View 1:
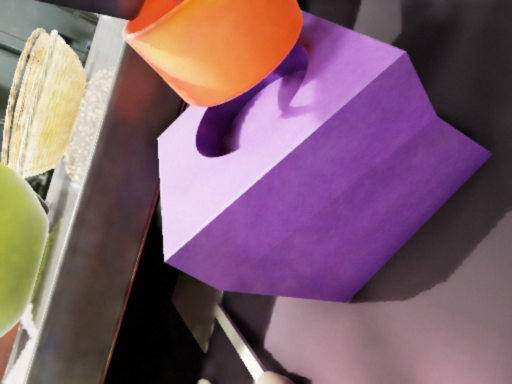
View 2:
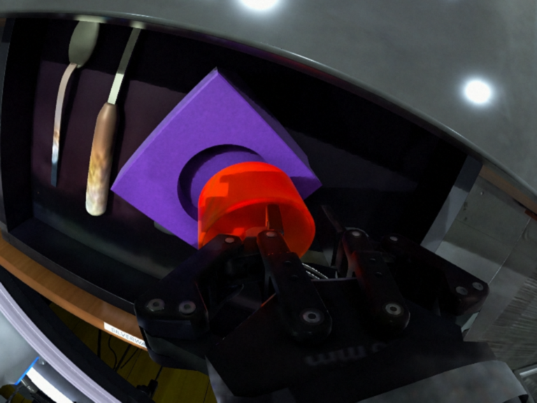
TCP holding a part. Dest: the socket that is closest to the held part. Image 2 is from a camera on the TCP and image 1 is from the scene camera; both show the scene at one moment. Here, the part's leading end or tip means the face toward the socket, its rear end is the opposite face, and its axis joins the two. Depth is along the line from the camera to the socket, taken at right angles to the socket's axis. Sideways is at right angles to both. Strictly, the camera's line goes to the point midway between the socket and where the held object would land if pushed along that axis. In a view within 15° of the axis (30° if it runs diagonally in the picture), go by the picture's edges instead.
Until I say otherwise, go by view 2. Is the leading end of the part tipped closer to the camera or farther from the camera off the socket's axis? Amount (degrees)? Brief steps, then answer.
If it were straight, the part would be seen about 35° from end-on
It's seen about 42° from end-on
Its rear end leans 42 - 35 = 7° farther from the camera, so its leading end points closer to the camera
Answer: Closer, 7 degrees
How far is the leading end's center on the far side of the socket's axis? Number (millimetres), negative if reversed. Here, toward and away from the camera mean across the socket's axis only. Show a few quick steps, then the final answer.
View 2: leading end at (246, 201), socket at (226, 190)
View 1: leading end at (241, 58), socket at (246, 98)
Let g be the gap along the axis, d the offset away from view 2's camera, and s the offset to the right in view 2
s ≈ 10.9 mm
In view 2 it looks 7.9 mm out along the axis: 0.53 g + 0.85 d - 0.05 s = 7.9
In view 1 it looks 12.4 mm out along the axis: 0.92 g - 0.25 d + 0.31 s = 12.4
Solving: g = 10.7 mm, d = 3.3 mm
Answer: 3.3
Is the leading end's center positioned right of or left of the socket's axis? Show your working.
Leading end at (246, 201), socket at (226, 190)
Gap along the axis ≈ 10.7 mm
Pushed straight in, it lands at (244, 191)
Its miss has a component of 17.8 px right
Scale that way ≈ 1.63 px/mm
Offset = 17.8 / 1.63 = 10.9 mm
Answer: Right
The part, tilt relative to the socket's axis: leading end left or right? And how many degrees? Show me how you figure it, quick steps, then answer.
Leading end at (246, 201)
20 mm back along its center line: (253, 225)
If it were straight, that would be at (252, 222)
The difference has a component of 0.8 px right
At about 1.89 px/mm, that's 0.8 / 1.89 = 0.4 mm
Its rear end leans asin(0.4 / 20) = 1° that way, so its leading end points left
Answer: Left, 1 degree
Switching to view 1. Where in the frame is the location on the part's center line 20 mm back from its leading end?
(211, 14)
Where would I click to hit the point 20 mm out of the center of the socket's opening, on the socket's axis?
(212, 62)
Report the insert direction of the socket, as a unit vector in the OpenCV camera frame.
[0.63, 0.52, 0.58]
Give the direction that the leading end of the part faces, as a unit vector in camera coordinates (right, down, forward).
[0.52, 0.56, 0.64]
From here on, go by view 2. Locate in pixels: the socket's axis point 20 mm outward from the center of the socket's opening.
(228, 209)
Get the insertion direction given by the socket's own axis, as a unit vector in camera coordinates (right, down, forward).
[-0.20, -0.56, 0.81]
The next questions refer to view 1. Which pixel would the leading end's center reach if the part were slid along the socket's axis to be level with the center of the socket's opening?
(258, 78)
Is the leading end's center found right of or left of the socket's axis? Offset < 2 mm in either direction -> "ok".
Right
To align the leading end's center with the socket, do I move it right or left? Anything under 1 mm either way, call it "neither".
Left
